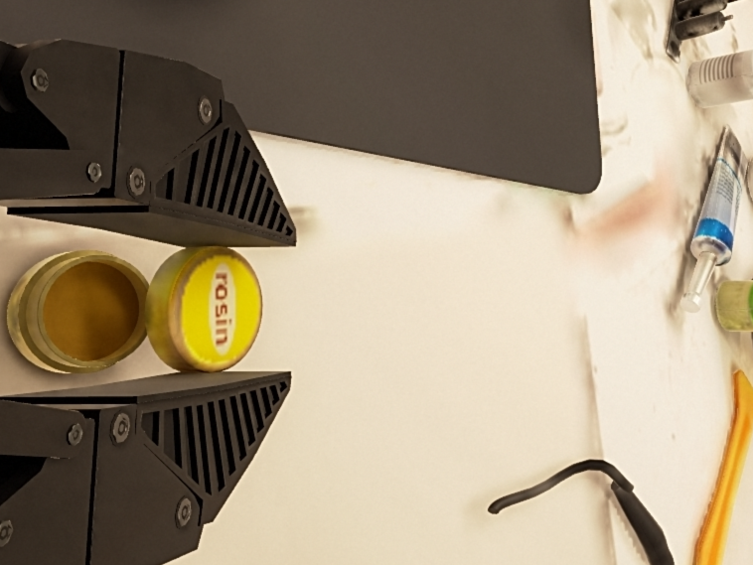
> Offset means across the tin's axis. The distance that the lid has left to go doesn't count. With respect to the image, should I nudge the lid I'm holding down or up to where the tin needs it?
up
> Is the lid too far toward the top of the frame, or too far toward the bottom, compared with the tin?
Too far toward the bottom
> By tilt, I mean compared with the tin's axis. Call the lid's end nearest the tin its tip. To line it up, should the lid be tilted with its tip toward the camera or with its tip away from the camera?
Tilt it 17.3° with its tip away from the camera.
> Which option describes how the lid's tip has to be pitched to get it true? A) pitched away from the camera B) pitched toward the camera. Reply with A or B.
A
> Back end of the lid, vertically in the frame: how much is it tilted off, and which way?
1.7°, down
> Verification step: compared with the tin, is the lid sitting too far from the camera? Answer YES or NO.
YES
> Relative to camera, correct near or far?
Near
